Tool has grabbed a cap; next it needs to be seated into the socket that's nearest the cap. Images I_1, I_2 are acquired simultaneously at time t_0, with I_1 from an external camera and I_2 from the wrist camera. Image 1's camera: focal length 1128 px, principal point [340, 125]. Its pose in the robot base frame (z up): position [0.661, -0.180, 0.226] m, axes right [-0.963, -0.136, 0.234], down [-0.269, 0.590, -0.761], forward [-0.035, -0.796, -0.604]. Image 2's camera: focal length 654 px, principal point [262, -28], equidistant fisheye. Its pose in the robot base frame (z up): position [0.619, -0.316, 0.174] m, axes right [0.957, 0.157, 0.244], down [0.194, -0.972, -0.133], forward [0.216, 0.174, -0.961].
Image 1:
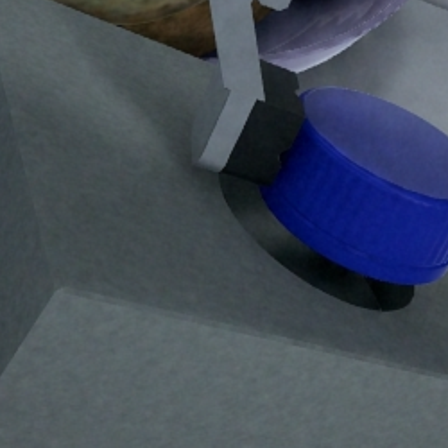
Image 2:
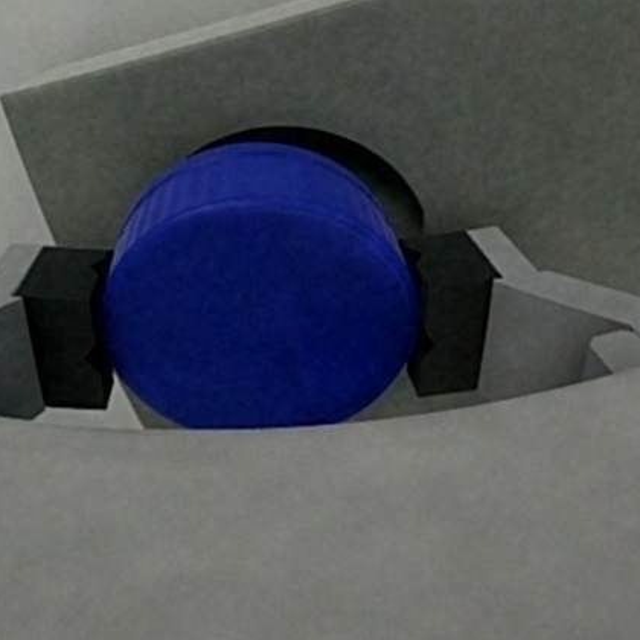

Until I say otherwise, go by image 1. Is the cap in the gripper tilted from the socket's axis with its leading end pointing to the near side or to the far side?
far side
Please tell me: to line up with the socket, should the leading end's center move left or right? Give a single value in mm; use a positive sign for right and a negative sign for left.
-4.2
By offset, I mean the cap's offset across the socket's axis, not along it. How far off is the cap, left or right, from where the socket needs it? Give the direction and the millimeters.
4.2 mm right
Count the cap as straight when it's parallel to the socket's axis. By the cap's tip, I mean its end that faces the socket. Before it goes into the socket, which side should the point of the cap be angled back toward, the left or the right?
It should be angled back toward the left.
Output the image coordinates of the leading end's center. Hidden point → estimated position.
[354, 217]
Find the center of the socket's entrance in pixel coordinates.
[319, 228]
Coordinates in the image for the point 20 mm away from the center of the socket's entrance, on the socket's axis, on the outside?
[377, 149]
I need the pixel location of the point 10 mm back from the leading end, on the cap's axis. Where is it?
[377, 175]
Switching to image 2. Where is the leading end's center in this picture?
[256, 268]
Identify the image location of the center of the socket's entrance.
[285, 259]
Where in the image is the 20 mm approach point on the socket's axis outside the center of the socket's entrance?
[272, 334]
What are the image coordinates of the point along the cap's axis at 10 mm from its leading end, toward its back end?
[257, 305]
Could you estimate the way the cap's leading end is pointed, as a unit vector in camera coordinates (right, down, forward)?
[-0.03, -0.08, 1.00]
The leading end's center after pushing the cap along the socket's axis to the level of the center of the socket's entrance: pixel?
[261, 248]
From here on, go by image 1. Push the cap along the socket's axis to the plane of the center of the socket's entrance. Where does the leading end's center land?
[336, 241]
